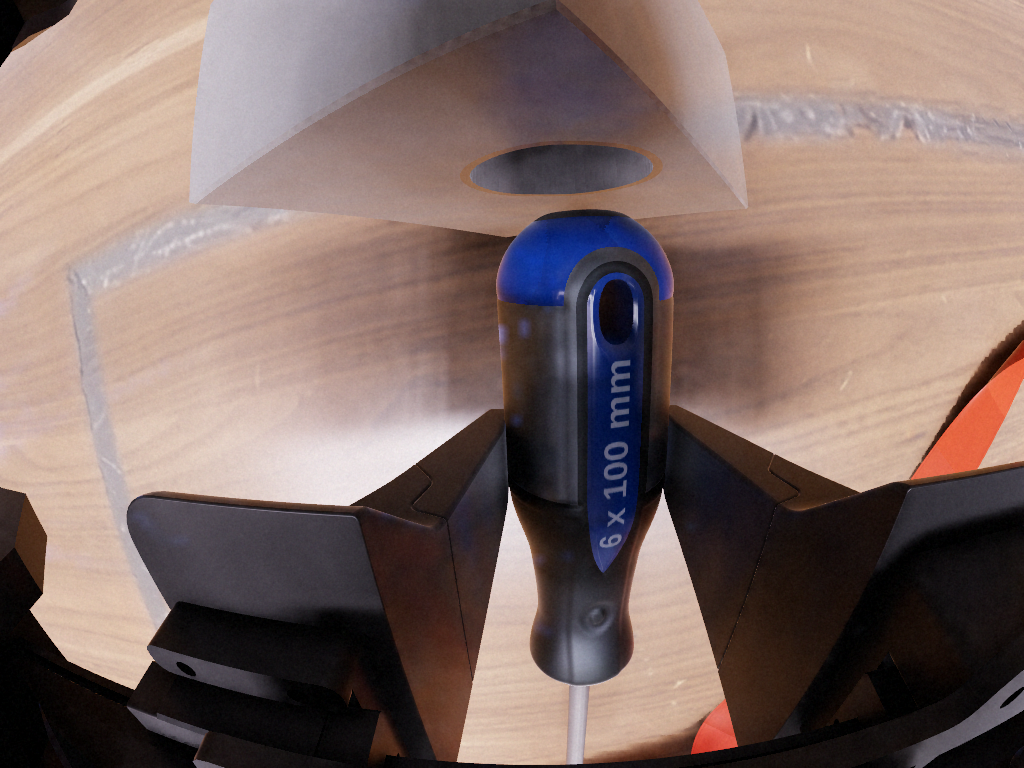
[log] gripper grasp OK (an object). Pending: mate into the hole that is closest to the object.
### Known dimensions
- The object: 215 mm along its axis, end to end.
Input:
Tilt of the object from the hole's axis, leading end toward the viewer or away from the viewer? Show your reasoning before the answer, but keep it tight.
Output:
If it were straight, the object would be seen about 78° from end-on
It's seen about 87° from end-on
Its tail end leans 87 - 78 = 9° away from the viewer, so its leading end points toward the viewer
So: toward

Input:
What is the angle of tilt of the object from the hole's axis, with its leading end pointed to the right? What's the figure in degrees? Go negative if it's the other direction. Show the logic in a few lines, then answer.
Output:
Leading end at (582, 209)
50 mm back along its center line: (586, 455)
If it were straight, that would be at (594, 469)
The difference has a component of 7.0 px to the left
At about 4.9 px/mm, that's 7.0 / 4.9 = 1.4 mm
Its tail end leans asin(1.4 / 50) = 2° that way, so its leading end points to the right
So: 2
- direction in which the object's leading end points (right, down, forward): [-0.05, -0.96, -0.29]
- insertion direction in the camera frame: [-0.06, -0.99, -0.13]
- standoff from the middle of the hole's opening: 7.3 mm
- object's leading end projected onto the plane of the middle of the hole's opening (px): (580, 173)
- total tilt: 9°
